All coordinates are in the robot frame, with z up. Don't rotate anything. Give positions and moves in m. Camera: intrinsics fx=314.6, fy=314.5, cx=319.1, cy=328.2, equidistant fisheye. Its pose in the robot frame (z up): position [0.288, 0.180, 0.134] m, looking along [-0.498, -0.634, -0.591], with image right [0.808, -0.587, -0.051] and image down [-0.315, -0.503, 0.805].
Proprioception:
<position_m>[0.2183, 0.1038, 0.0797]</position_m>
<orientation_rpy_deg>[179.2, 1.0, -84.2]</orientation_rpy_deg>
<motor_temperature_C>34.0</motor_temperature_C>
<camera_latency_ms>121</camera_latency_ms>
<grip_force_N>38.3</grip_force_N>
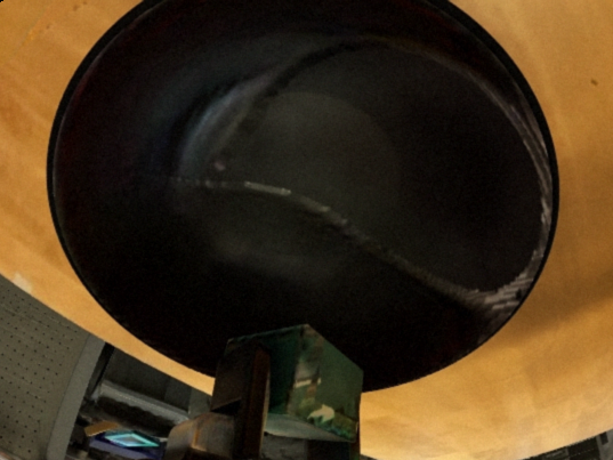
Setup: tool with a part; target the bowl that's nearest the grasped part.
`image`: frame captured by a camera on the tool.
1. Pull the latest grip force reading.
38.3 N
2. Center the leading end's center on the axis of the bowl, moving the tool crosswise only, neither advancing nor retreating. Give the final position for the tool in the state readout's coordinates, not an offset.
[0.2367, 0.1326, 0.0797]
